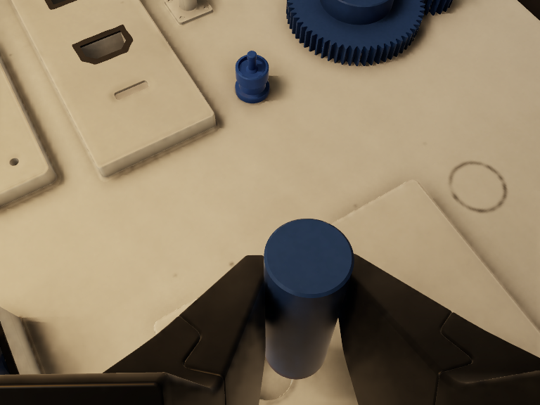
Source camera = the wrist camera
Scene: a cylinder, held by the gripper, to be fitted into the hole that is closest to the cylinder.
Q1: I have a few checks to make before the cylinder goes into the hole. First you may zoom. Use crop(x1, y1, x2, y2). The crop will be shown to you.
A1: crop(170, 165, 410, 405)
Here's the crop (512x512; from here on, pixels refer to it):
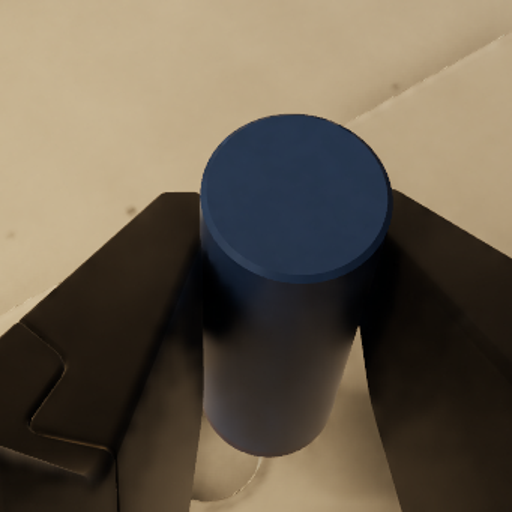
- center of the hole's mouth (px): [205, 438]
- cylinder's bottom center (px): [266, 390]
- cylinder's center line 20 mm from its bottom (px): [276, 326]
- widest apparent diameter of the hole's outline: 123 px
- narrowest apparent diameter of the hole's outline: 117 px
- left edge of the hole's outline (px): [146, 437]
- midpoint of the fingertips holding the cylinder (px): [262, 240]
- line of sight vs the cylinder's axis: 19°
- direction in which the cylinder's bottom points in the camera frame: [-0.01, 0.57, 0.82]
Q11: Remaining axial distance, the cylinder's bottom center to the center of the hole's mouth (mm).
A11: Hard to tell when looking along the axis: probably 24 to 41 mm. A side view would settle it.
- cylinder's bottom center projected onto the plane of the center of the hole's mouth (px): [254, 426]
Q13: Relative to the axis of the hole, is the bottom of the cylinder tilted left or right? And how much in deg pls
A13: right, 1°
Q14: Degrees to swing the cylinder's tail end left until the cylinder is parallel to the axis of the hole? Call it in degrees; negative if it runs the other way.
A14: -1
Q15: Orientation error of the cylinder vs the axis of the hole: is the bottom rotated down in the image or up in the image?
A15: down
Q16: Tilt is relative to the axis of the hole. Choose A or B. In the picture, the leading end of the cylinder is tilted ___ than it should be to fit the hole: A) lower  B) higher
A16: A
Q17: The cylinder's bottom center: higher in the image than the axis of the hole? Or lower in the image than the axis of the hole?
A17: higher
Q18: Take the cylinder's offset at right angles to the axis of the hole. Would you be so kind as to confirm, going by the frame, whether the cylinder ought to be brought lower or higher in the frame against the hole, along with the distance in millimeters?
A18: Lower, 2 mm
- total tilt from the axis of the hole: 9°
